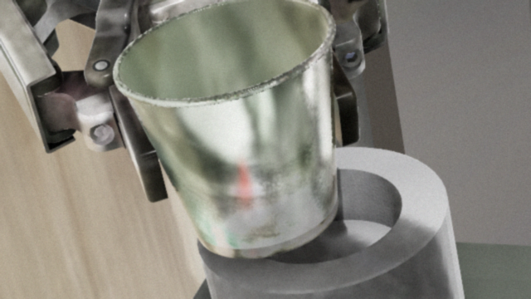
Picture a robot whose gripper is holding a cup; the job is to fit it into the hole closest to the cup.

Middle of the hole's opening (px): (320, 214)
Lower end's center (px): (268, 220)
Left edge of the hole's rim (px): (240, 233)
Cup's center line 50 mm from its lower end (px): (233, 84)
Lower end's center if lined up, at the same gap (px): (316, 197)
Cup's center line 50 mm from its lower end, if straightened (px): (236, 87)
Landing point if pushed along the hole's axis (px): (272, 237)
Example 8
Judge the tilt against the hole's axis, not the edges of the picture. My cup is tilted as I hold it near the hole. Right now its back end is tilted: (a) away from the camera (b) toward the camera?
a
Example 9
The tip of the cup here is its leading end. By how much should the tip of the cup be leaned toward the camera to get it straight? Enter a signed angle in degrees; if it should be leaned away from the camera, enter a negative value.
-2°
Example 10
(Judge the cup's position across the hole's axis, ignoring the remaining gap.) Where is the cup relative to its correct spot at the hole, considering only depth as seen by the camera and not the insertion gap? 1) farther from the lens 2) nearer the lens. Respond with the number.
2
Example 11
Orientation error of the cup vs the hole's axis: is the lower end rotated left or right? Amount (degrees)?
Right, 1°
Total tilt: 2°
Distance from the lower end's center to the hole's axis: 18.5 mm
